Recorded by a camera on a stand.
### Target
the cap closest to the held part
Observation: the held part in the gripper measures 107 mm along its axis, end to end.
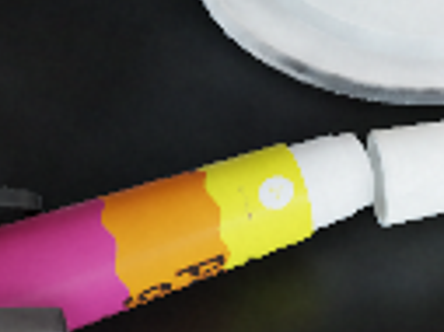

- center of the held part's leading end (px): (359, 168)
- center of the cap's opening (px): (376, 178)
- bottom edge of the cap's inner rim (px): (381, 222)
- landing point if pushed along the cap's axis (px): (373, 165)
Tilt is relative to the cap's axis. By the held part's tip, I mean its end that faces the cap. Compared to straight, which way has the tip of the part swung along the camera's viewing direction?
Away from the camera
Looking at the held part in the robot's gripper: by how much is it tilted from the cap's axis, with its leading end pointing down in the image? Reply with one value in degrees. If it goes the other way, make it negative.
-9
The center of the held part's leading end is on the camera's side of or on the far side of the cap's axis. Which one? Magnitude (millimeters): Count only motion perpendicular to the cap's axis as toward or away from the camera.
Hard to tell from this view: somewhere between 1 mm to the camera's side and 25 mm to the far side. A closer look or another angle would help.
